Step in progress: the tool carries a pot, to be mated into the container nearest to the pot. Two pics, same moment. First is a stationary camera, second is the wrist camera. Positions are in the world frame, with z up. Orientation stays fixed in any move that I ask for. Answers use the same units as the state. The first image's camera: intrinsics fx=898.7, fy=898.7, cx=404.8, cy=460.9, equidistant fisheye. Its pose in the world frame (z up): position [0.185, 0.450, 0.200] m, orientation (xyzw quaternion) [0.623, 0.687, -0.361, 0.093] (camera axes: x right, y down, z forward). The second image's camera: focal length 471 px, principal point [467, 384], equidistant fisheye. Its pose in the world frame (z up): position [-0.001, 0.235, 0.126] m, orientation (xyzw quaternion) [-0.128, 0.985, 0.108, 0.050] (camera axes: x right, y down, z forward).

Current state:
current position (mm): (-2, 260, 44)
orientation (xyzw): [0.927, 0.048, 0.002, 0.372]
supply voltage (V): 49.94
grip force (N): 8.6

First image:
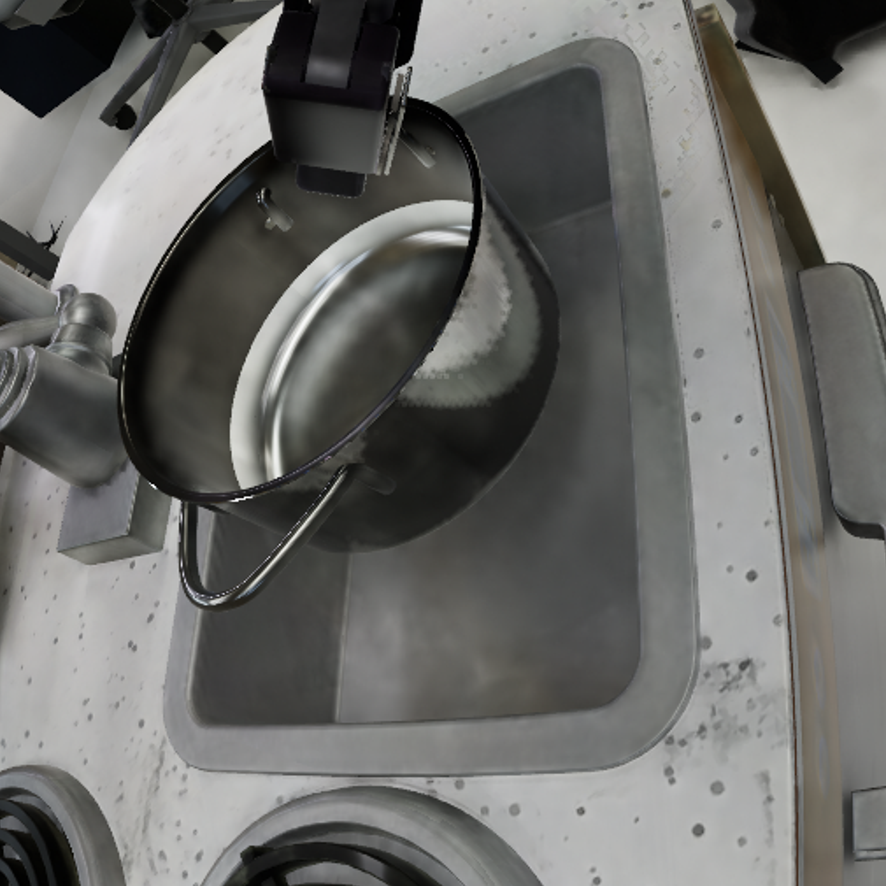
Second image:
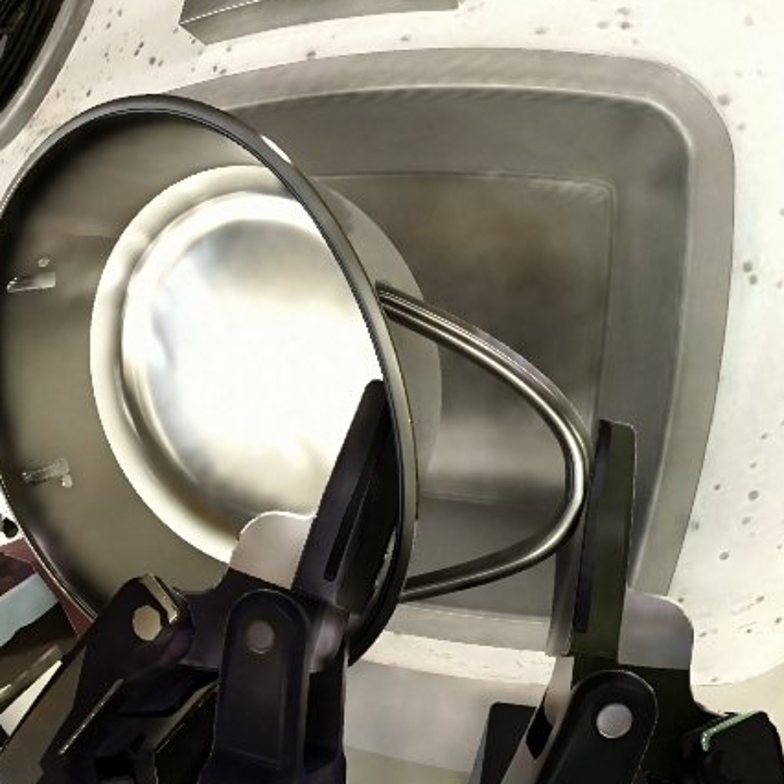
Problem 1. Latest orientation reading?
[0.927, 0.048, 0.002, 0.372]
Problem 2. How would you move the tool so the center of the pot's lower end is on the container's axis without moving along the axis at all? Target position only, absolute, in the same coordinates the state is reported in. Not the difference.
(-8, 254, 44)
